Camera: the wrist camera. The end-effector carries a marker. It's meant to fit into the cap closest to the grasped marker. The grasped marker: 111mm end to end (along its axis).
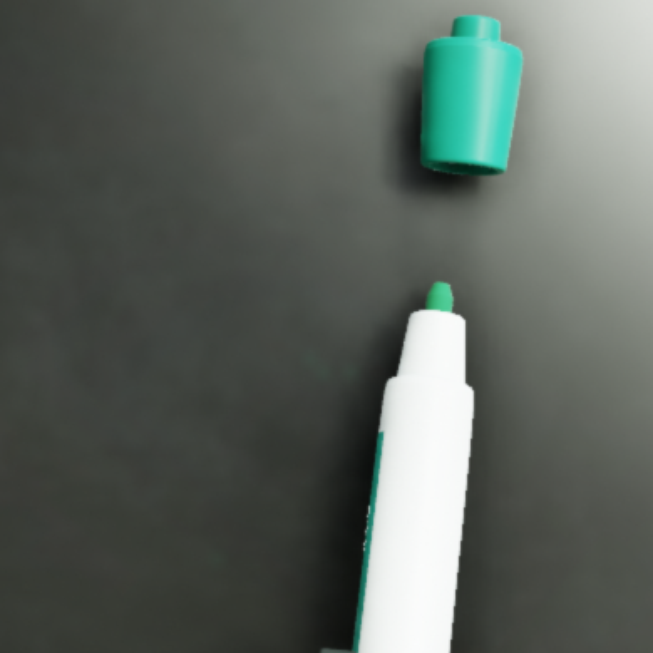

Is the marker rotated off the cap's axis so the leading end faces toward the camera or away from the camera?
away
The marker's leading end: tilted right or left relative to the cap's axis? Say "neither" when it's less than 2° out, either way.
neither
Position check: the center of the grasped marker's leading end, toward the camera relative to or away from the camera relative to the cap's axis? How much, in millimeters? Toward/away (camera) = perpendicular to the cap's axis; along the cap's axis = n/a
Unclear from this view: probably between 5.0 mm toward and 5.0 mm away. I'd look again from closer, or from another side.
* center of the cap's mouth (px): (463, 168)
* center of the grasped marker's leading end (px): (441, 284)
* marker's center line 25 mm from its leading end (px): (427, 406)
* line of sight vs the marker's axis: 72°
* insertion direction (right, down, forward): [0.11, -0.99, -0.06]
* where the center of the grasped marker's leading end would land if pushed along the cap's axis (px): (454, 170)
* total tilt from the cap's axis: 15°
